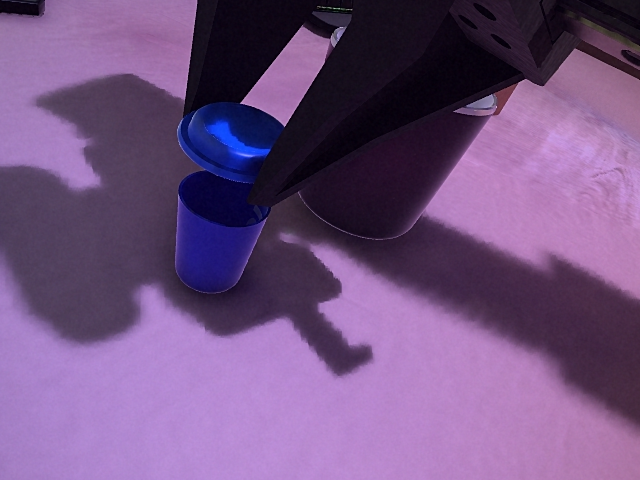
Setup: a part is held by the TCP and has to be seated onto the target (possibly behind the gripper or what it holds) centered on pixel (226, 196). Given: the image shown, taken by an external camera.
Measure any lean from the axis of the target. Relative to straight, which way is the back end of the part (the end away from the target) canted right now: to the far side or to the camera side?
Camera side

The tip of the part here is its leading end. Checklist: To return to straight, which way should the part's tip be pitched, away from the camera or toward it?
The tip should be pitched 4° toward the camera.

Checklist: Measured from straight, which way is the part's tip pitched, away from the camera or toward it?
The tip is pitched 4° away from the camera.

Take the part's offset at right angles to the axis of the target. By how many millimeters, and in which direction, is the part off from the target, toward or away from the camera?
3 mm away from the camera
